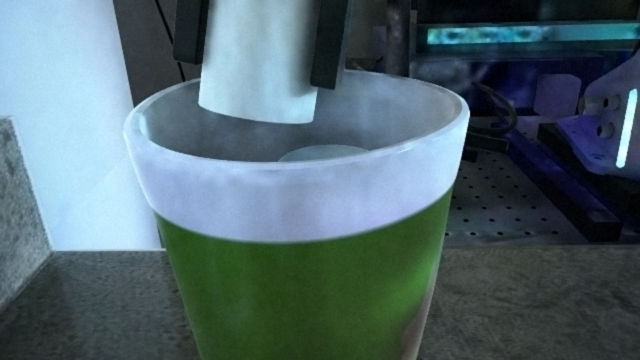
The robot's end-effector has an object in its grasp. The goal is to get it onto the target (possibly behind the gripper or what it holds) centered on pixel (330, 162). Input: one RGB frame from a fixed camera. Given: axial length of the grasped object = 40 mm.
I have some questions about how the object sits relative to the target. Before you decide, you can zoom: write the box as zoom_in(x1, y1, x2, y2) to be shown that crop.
zoom_in(70, 0, 430, 360)
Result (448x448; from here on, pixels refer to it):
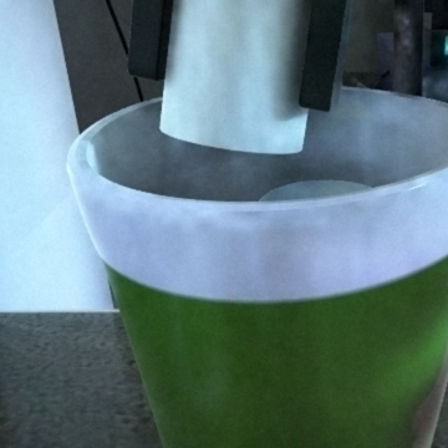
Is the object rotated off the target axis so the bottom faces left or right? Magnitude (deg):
Left, 11°
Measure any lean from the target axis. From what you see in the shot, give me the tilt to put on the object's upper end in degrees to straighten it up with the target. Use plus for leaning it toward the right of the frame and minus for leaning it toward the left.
-11°
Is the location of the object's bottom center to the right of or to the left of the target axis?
Left
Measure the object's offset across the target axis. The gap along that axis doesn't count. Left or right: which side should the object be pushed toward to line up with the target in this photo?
right
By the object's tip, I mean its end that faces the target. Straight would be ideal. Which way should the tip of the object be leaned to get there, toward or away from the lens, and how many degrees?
Away from the lens, 9°
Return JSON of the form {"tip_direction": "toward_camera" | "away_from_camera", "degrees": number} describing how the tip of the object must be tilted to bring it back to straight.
{"tip_direction": "away_from_camera", "degrees": 9}
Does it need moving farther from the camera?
No.
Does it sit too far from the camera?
Yes.
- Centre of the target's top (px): (323, 202)
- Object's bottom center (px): (232, 138)
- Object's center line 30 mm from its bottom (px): (249, 10)
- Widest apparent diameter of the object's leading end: 144 px
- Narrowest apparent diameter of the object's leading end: 21 px
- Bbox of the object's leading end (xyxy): [159, 125, 301, 154]
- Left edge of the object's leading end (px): (160, 127)
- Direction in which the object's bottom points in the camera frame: [-0.16, 0.95, 0.26]
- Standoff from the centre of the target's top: 16.6 mm
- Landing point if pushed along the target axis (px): (237, 200)
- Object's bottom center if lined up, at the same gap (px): (322, 139)
